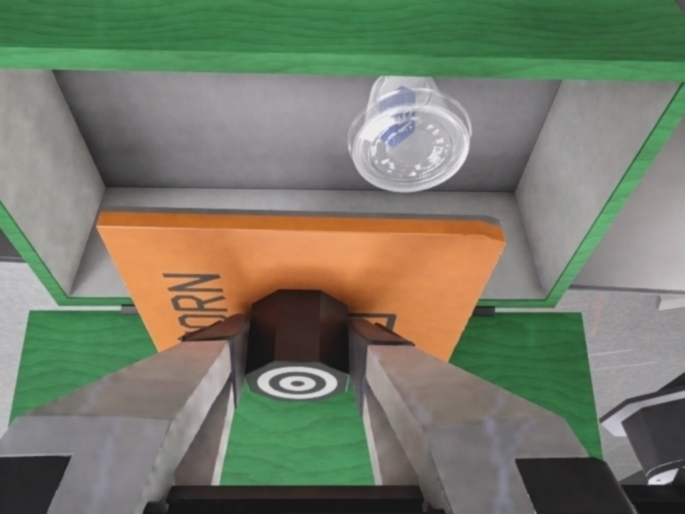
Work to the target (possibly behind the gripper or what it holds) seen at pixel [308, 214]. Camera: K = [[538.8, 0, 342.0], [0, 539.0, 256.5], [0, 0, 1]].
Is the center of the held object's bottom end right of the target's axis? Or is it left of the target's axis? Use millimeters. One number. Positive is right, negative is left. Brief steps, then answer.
Leading end at [307, 292], target at [308, 214]
Gap along the axis ≈ 30.3 mm
Pushed straight in, it lands at [309, 217]
Its miss has a component of 1.4 px right
Scale that way ≈ 2.93 px/mm
Offset = 1.4 / 2.93 = 0.5 mm
Answer: 0.5
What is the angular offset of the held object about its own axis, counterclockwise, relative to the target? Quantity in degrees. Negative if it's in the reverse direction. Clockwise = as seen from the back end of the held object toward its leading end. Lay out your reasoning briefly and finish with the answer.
Across its leading end, its midline runs from [143, 289] to [466, 294]
Matched to the target, that would run from [144, 290] to [467, 293]
So it's rolled about 1° clockwise
Answer: -1
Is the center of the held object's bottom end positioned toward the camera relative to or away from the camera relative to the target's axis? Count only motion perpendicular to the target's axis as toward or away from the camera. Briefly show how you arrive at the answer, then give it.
Leading end at [307, 292], target at [308, 214]
Gap along the axis ≈ 30.3 mm
Pushed straight in, it lands at [309, 217]
Its miss has a component of 3.4 px away from the camera
Scale that way ≈ 1.92 px/mm
Offset = 3.4 / 1.92 = 1.8 mm
Answer: away
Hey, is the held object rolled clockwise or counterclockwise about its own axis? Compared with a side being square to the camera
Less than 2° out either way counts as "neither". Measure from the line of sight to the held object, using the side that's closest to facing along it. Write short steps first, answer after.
Across its leading end, its midline runs from [143, 289] to [466, 294]
Square to the camera, that would run from [142, 287] to [465, 296]
So it's rolled about 1° counterclockwise
Answer: neither
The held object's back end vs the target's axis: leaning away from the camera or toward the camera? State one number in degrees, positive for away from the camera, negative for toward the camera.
1
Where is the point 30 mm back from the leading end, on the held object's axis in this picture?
[304, 383]
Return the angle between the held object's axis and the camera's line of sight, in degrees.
58°
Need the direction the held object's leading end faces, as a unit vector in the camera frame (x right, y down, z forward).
[-0.01, -0.81, 0.59]
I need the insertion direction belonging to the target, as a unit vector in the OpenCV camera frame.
[-0.02, -0.80, 0.60]
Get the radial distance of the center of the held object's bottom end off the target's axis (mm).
1.8 mm
